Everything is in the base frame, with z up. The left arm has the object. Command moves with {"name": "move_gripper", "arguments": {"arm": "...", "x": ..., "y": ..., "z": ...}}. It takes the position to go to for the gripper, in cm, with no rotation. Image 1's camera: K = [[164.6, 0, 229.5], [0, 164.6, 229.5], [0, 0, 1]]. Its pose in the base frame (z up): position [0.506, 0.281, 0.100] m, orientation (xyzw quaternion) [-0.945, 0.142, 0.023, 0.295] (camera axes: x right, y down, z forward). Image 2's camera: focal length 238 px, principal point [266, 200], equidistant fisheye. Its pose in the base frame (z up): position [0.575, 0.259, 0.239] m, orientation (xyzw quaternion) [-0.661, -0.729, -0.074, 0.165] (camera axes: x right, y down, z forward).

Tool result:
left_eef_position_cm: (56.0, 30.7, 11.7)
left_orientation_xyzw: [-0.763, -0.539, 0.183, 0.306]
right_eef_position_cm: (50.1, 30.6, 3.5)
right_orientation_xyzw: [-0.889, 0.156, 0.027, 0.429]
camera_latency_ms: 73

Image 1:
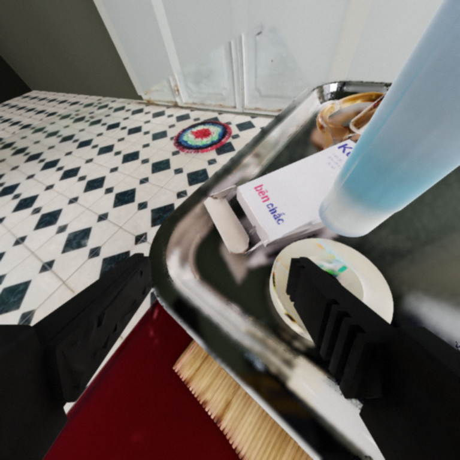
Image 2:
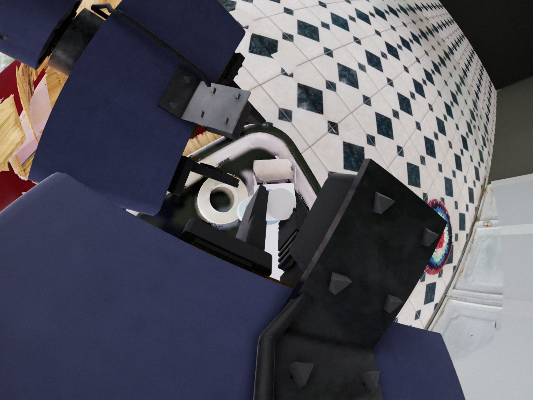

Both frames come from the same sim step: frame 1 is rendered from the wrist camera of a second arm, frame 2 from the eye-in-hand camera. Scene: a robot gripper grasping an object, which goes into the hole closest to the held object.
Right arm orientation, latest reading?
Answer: [-0.889, 0.156, 0.027, 0.429]
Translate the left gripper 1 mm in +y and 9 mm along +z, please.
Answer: {"name": "move_gripper", "arguments": {"arm": "left", "x": 56.0, "y": 30.8, "z": 12.6}}
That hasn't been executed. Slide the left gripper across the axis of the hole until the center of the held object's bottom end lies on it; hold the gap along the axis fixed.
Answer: {"name": "move_gripper", "arguments": {"arm": "left", "x": 54.8, "y": 28.8, "z": 11.7}}
